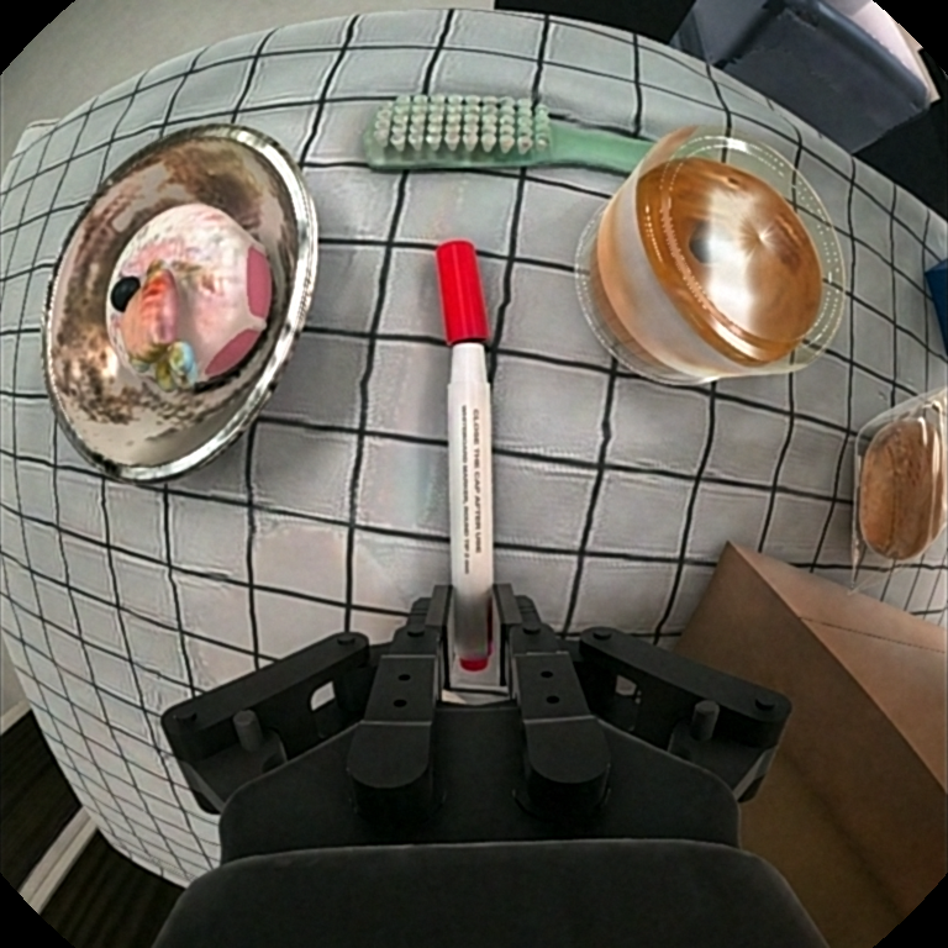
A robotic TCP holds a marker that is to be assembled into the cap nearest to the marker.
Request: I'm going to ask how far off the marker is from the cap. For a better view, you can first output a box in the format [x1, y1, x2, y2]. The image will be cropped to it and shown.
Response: [380, 310, 560, 490]
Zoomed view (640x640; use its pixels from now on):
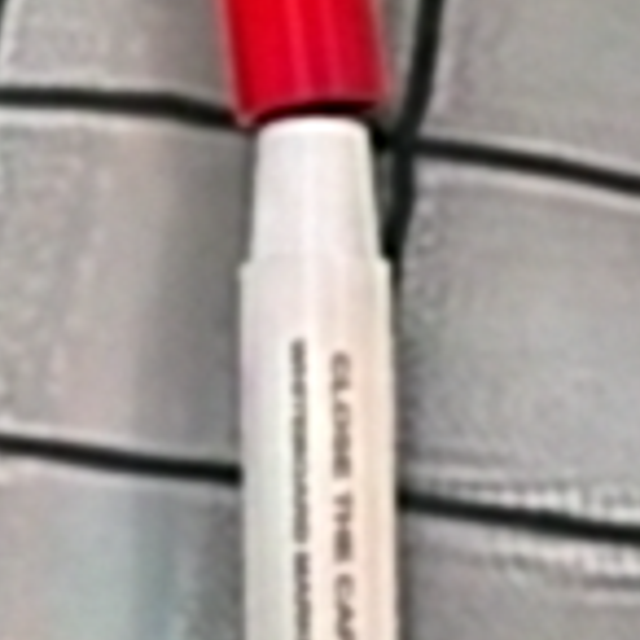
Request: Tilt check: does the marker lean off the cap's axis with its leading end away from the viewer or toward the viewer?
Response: Away
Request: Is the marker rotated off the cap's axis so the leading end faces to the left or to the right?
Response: Right
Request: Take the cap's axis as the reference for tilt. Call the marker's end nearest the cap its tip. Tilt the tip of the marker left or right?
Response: Left
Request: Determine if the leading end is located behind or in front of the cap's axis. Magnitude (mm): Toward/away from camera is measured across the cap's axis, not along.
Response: Unclear from this view: probably between 5.0 mm in front and 8.0 mm behind. I'd look again from closer, or from another side.
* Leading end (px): (313, 130)
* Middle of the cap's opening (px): (314, 112)
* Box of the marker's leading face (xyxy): [257, 116, 368, 143]
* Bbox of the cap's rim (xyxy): [249, 99, 379, 125]
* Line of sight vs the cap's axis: 82°
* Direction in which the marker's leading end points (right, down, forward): [-0.02, -1.00, -0.04]
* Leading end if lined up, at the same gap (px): (317, 132)
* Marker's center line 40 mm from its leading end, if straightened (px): (368, 518)
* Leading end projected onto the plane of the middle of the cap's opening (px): (310, 110)
